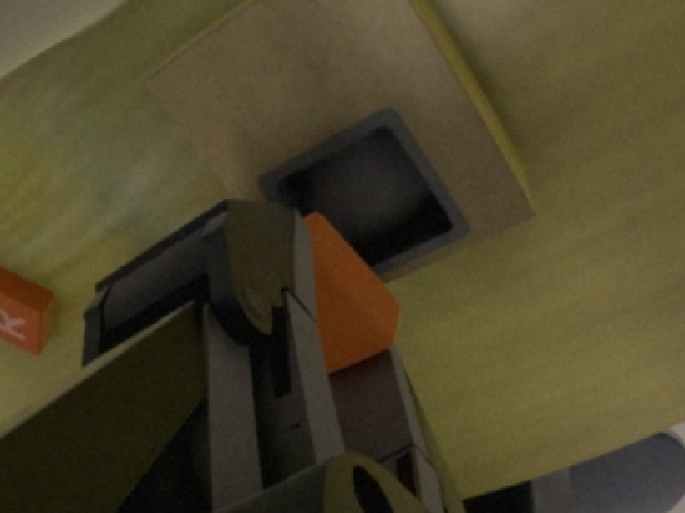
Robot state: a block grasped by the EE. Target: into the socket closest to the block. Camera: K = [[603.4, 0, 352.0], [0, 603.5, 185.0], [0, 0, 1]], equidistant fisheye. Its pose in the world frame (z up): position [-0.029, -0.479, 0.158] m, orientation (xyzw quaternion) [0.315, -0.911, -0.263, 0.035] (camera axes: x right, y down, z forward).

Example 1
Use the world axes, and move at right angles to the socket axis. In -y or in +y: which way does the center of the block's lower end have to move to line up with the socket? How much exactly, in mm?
-y, 13.7 mm
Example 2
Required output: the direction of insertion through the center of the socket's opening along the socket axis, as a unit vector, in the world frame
[0.00, 0.00, -1.00]
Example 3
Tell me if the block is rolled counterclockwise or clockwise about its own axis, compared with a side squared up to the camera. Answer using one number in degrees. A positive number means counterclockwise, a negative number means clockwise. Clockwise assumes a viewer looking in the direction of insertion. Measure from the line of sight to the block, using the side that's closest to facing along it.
-31
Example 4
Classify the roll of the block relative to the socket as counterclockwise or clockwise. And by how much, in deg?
Counterclockwise, 7°
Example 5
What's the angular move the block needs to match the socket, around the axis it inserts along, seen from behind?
7 degrees clockwise
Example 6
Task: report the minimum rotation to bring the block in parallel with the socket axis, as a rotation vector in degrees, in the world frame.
[2, -5, 0]
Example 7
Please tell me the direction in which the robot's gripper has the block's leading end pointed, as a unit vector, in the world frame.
[-0.09, -0.04, -1.00]
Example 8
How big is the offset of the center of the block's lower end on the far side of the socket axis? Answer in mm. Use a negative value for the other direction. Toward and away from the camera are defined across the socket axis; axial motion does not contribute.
11.2
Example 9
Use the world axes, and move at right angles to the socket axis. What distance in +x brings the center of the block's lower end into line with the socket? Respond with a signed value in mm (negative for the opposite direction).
-2.3
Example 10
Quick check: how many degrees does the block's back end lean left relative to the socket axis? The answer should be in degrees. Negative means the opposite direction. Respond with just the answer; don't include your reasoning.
6
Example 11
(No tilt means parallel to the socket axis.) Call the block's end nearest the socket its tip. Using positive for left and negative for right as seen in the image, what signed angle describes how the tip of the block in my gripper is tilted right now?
-6°
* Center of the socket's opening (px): (364, 206)
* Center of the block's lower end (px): (313, 285)
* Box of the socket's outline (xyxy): [271, 122, 456, 278]
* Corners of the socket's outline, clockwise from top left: (271, 184), (386, 122), (456, 228), (345, 278)
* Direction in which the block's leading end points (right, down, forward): [0.20, -0.47, 0.86]
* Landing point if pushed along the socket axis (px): (325, 236)
